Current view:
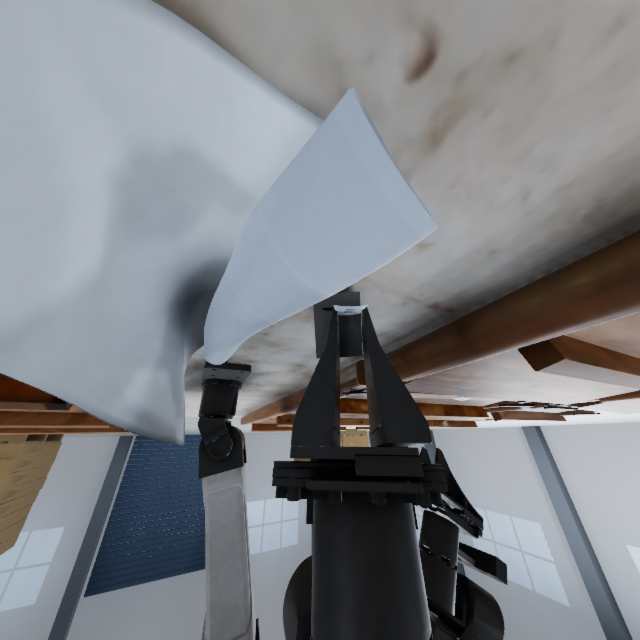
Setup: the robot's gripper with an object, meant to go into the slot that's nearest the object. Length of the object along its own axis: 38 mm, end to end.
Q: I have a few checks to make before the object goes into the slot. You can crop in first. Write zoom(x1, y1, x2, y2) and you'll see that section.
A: zoom(300, 280, 400, 380)
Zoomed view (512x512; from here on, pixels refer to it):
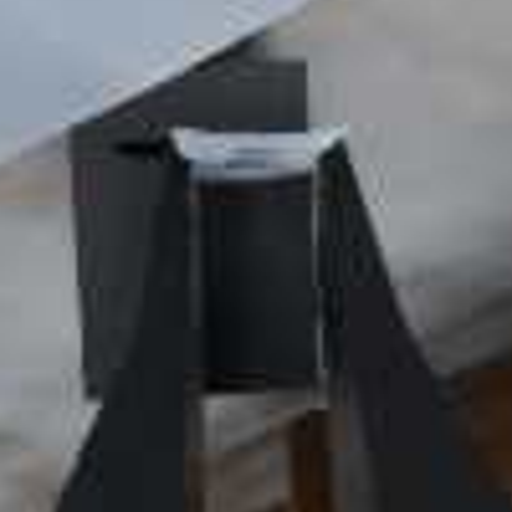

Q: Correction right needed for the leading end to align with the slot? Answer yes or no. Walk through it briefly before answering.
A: Leading end at (250, 176), slot at (180, 148)
Gap along the axis ≈ 0.9 mm
Pushed straight in, it lands at (249, 176)
Its miss has a component of 69.8 px right
Scale that way ≈ 7.05 px/mm
Offset = 69.8 / 7.05 = 9.9 mm
Final answer: No

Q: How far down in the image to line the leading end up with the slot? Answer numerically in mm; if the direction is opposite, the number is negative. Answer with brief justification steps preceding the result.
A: Leading end at (250, 176), slot at (180, 148)
Gap along the axis ≈ 0.9 mm
Pushed straight in, it lands at (249, 176)
Its miss has a component of 27.6 px down in the image
Scale that way ≈ 7.03 px/mm
Offset = 27.6 / 7.03 = 3.9 mm
Final answer: -3.9

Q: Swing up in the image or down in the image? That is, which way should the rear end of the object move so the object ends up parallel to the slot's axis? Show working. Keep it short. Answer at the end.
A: Leading end at (250, 176)
30 mm back along its center line: (262, 144)
If it were straight, that would be at (274, 186)
The difference has a component of 42.0 px up in the image
At about 8.69 px/mm, that's 42.0 / 8.69 = 4.8 mm
Its rear end leans asin(4.8 / 30) = 9° that way, so its leading end points down in the image
Final answer: Down

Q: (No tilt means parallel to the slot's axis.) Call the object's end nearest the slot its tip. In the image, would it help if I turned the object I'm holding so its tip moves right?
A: No

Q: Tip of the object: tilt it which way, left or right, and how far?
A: 3° to the left

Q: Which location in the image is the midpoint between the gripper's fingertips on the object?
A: (259, 160)

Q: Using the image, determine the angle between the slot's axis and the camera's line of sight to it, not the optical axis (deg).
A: 2°

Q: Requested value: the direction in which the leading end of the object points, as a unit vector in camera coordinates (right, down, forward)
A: [0.08, 0.10, 0.99]
